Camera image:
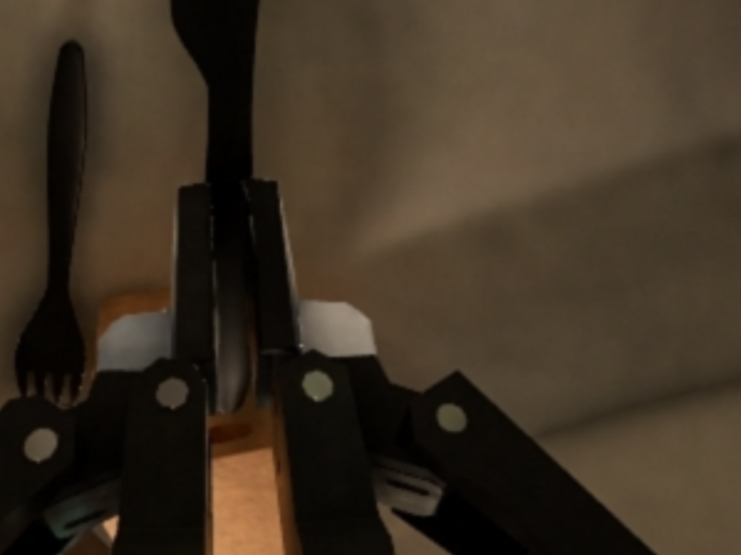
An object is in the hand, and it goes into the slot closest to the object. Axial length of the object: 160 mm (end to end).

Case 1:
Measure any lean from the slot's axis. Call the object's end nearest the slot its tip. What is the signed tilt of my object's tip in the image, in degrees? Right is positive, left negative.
-12.0°

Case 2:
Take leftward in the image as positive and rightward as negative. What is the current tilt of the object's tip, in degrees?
12.0°

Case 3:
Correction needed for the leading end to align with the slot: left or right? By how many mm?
Left, 3.1 mm

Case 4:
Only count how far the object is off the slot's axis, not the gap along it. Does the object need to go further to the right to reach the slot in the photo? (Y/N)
N

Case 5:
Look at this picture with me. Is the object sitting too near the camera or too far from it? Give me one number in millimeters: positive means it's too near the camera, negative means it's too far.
-2.8 mm

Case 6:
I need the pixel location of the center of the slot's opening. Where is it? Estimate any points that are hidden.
(222, 433)

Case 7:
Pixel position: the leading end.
(227, 411)

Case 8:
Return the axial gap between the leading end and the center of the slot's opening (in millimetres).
3.6 mm

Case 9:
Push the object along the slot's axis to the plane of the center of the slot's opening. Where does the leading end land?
(230, 419)

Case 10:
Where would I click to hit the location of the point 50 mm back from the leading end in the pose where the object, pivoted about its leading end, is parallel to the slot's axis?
(175, 268)
